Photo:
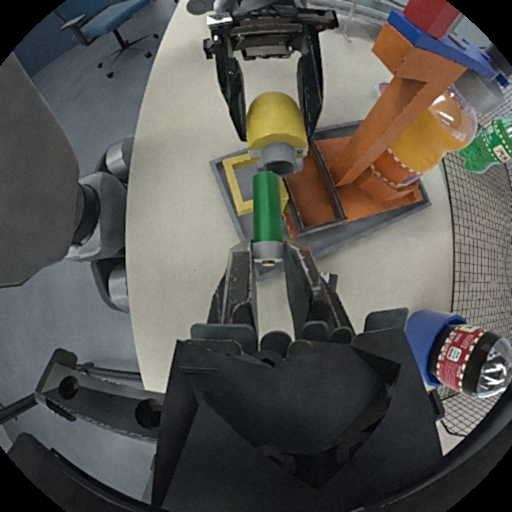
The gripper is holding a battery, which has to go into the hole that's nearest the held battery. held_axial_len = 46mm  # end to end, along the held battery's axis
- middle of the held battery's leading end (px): [265, 177]
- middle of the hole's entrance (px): [279, 169]
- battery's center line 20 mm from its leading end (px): [267, 212]
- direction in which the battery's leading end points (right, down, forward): [-0.02, -0.99, 0.14]
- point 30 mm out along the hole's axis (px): [283, 220]
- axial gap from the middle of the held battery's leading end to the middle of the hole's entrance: 7 mm
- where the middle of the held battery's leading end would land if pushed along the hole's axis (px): [265, 167]
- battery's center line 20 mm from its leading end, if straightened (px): [267, 212]
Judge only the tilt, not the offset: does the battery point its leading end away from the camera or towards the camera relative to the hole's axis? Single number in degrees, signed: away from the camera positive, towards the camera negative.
-1.0
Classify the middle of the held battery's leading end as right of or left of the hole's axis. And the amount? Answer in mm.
left, 8 mm
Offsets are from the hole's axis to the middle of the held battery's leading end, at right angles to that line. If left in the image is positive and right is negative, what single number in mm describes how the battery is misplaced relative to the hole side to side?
+8 mm
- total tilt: 1.6°
